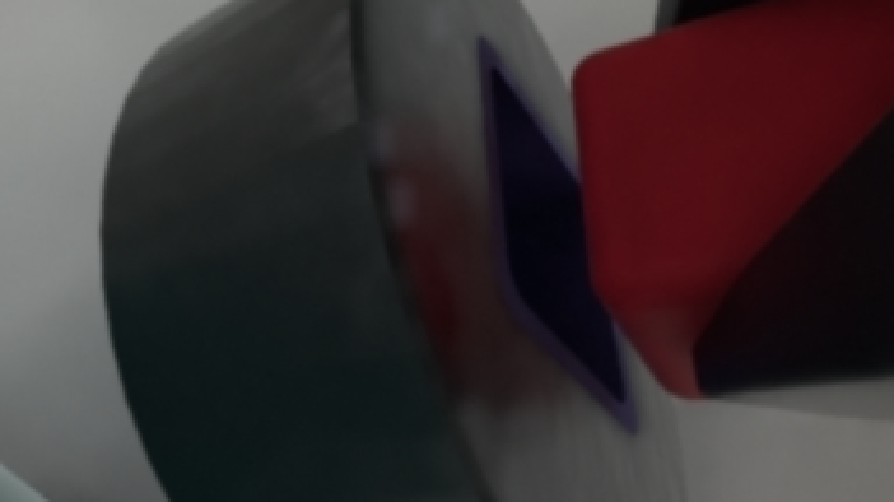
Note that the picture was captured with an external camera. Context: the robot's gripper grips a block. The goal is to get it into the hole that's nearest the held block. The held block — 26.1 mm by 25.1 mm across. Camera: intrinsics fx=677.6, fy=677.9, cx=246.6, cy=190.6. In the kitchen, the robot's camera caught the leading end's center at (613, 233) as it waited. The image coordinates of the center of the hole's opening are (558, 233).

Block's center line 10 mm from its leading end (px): (741, 213)
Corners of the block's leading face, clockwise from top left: (561, 54), (630, 191), (662, 403), (585, 299)
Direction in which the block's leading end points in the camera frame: [-0.78, 0.21, 0.59]
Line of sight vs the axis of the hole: 76.2°
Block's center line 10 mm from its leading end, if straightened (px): (737, 203)
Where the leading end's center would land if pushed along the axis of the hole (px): (559, 246)

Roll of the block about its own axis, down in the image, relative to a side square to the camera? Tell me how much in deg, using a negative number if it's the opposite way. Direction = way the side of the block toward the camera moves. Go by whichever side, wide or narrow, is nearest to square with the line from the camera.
-29.4

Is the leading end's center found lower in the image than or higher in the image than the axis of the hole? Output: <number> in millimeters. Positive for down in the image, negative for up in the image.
1.3

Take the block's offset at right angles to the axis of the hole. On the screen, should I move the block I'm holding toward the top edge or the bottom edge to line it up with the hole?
top

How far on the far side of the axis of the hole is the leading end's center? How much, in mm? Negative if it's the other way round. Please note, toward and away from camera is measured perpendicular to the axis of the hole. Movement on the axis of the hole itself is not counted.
-1.4

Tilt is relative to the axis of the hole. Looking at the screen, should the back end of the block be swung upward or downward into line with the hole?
upward

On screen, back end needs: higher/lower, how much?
Higher, 5.4°

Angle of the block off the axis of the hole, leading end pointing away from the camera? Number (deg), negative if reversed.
-1.0

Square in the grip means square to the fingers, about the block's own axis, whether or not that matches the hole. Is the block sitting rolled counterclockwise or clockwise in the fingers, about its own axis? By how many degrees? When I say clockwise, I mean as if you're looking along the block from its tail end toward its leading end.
1.2° counterclockwise

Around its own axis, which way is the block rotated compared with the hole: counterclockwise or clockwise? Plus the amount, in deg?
3.0° counterclockwise
